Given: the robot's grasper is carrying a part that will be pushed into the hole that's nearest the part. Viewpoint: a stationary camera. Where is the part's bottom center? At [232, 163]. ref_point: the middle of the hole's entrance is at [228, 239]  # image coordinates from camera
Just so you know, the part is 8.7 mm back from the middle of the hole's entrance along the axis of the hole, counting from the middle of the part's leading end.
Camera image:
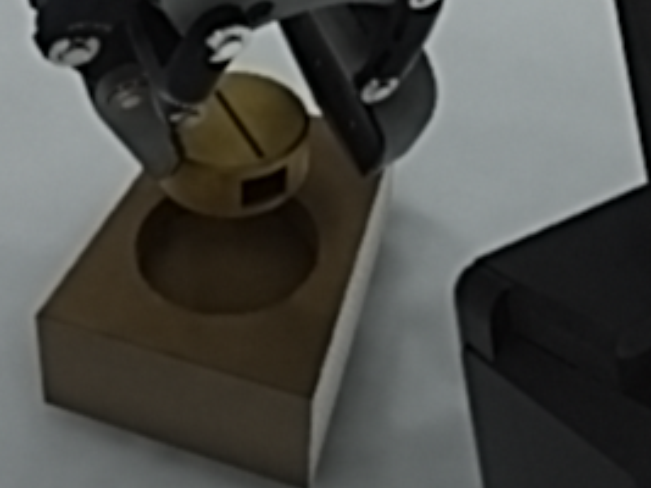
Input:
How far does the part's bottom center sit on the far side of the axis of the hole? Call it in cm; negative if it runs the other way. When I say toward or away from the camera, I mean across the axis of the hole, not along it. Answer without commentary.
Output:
1.79
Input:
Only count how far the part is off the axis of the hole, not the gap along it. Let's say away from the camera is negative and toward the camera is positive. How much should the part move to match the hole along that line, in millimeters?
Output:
+17.9 mm
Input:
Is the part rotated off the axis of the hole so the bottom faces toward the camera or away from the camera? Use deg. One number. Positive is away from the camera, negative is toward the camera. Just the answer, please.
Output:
2.8
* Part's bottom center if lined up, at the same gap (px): [228, 211]
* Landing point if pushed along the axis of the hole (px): [232, 189]
